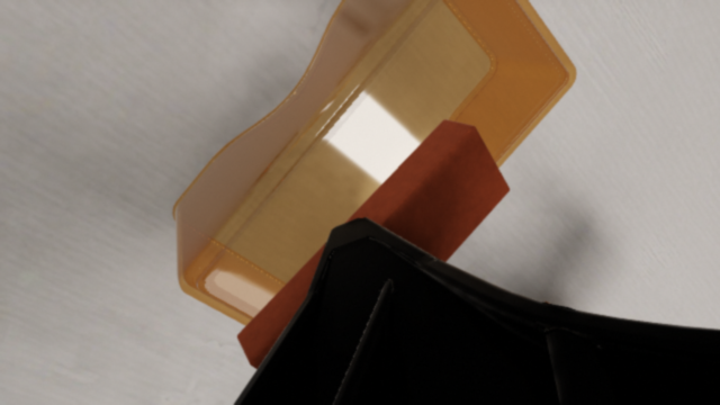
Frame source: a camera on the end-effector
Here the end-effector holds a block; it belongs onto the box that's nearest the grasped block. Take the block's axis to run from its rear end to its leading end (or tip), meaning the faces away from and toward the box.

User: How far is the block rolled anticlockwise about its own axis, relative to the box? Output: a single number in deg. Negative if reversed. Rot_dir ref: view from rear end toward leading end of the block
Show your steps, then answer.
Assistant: Across its leading end, its midline runs from (267, 358) to (463, 149)
Matched to the box, that would run from (284, 367) to (452, 135)
So it's rolled about 9° clockwise
So: -9

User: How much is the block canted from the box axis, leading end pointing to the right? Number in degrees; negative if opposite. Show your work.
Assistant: Leading end at (370, 249)
10 mm back along its center line: (386, 262)
If it were straight, that would be at (380, 264)
The difference has a component of 6.7 px to the right
At about 3.2 px/mm, that's 6.7 / 3.2 = 2.1 mm
Its rear end leans asin(2.1 / 10) = 12° that way, so its leading end points to the left
So: -12

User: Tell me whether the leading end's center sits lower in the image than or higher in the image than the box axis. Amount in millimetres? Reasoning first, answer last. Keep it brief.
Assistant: Leading end at (370, 249), box at (392, 178)
Gap along the axis ≈ 18.6 mm
Pushed straight on, it lands at (353, 226)
Its miss has a component of 43.1 px toward the bottom of the picture
Scale that way ≈ 2.66 px/mm
Offset = 43.1 / 2.66 = 16.2 mm
So: 16.2 mm lower
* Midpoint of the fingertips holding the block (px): (396, 249)
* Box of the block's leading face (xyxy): [234, 117, 480, 378]
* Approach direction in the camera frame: [-0.29, -0.35, 0.89]
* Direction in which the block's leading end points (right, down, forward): [-0.49, -0.30, 0.82]
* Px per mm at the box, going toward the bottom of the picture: 2.7
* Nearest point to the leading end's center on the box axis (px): (413, 196)
